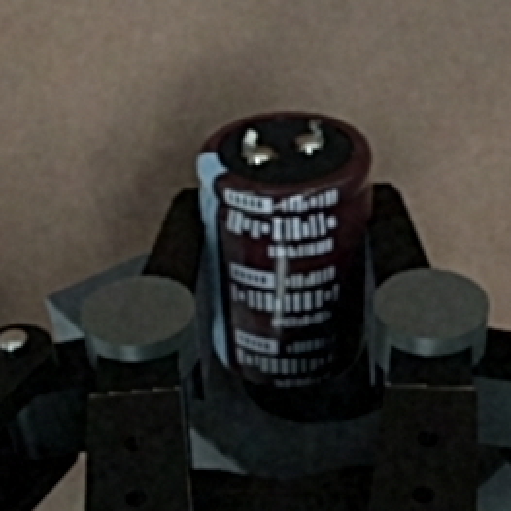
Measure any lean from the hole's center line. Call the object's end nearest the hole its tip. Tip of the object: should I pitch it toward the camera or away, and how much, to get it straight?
Toward, 8°

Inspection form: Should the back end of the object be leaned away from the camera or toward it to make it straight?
The back end should be leaned 8° away from the camera.

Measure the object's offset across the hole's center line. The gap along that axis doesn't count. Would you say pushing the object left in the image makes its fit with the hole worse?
Yes

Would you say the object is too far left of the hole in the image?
Yes

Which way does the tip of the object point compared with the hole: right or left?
Left

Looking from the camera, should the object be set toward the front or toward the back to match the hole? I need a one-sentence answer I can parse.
It should be set toward the front.
